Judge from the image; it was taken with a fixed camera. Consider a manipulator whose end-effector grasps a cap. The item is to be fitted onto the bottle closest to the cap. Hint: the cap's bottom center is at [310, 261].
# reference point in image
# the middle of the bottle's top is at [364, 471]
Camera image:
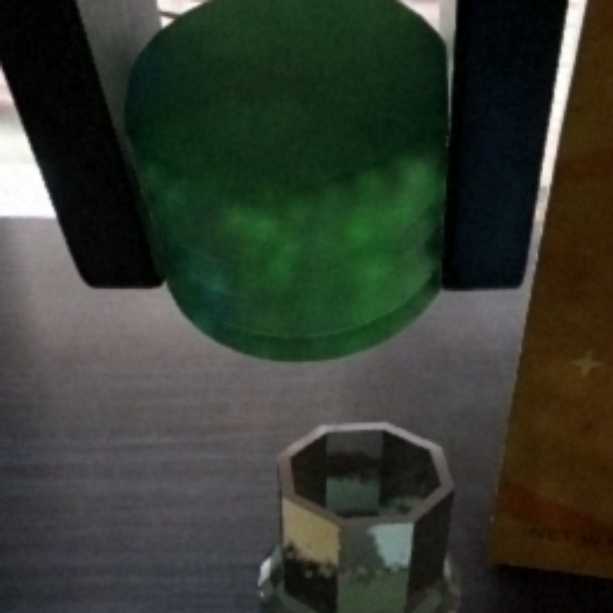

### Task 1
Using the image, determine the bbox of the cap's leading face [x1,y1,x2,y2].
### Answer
[172, 163, 451, 373]
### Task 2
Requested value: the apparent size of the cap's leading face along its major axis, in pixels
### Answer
280 px
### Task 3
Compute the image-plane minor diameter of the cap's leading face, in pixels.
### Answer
208 px
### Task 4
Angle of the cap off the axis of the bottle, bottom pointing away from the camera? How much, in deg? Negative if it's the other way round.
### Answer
21
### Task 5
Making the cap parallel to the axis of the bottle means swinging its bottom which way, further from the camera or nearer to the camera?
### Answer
nearer
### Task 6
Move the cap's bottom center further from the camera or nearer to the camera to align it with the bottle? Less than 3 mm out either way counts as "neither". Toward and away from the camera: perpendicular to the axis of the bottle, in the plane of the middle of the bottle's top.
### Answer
further
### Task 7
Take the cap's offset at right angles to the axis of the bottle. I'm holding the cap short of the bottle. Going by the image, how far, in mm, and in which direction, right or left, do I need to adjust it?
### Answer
6.0 mm, right
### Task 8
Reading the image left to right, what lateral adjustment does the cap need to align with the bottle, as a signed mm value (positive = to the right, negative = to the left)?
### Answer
+6.0 mm
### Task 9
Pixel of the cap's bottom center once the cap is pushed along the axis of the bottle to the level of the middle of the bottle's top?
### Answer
[310, 489]
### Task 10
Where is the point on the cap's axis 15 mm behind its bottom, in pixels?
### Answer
[290, 114]
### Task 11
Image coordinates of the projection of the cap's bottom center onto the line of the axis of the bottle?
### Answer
[375, 247]
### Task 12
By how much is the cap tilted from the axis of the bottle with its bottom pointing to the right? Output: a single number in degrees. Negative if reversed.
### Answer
5
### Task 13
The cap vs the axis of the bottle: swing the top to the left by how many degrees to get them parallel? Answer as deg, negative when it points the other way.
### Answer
-5
